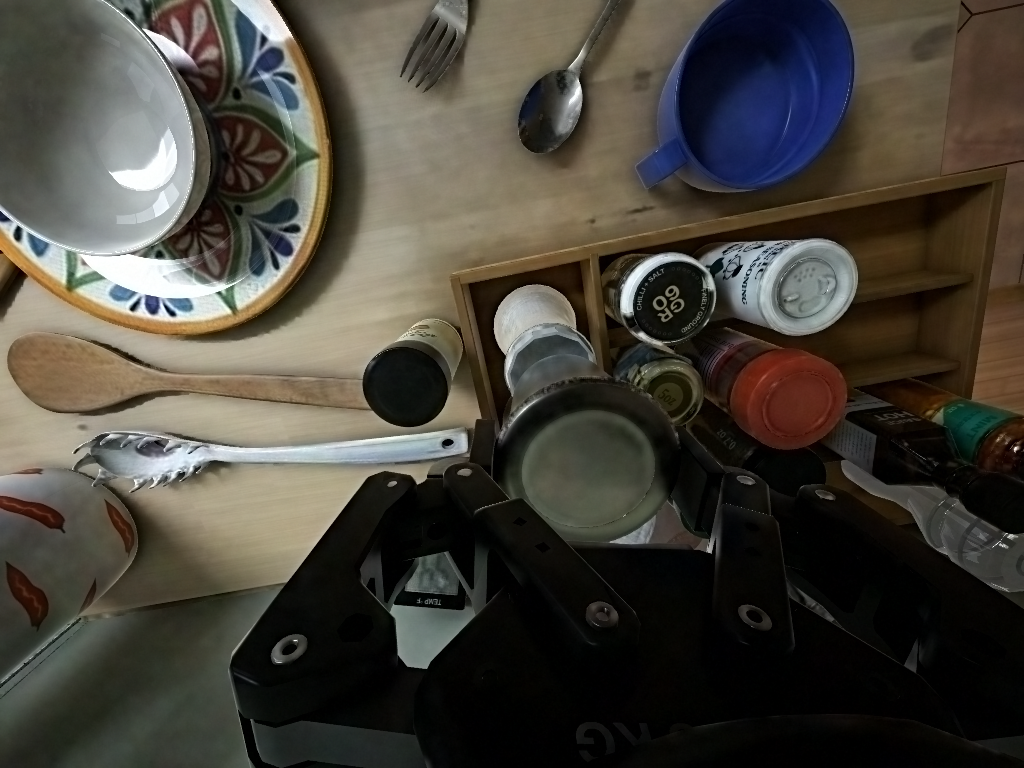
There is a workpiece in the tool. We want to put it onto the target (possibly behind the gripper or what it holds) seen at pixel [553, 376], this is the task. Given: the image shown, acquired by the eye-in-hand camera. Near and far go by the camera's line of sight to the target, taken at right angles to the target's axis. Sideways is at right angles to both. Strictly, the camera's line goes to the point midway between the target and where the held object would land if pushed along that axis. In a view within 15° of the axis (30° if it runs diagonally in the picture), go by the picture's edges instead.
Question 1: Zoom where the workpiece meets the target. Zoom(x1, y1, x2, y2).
zoom(480, 240, 720, 480)
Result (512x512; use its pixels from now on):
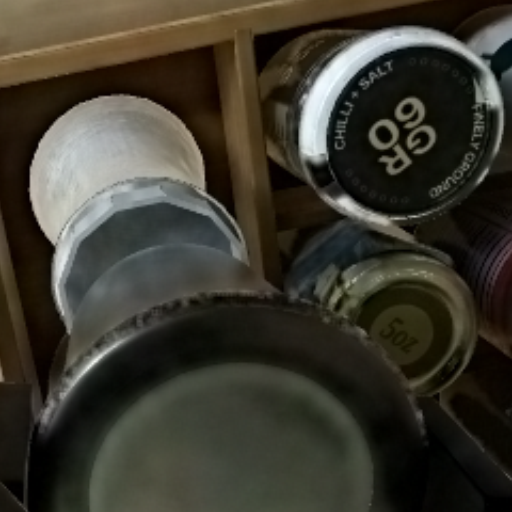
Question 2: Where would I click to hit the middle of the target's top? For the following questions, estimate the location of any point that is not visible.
(155, 291)
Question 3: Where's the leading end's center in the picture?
(176, 347)
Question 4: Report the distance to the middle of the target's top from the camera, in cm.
20.4 cm
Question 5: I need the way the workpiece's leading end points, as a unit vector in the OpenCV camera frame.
[-0.02, -0.32, 0.95]
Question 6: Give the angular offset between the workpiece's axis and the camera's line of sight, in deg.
23
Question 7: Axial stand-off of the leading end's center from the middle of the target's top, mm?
5.8 mm
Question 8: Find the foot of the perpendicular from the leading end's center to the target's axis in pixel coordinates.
(158, 299)
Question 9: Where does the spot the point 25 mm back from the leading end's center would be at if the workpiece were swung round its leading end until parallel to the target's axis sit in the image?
(192, 390)
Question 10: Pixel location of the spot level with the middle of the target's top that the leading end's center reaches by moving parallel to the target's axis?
(173, 338)
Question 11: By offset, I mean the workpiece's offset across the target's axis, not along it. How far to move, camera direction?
11.9 mm toward the camera.
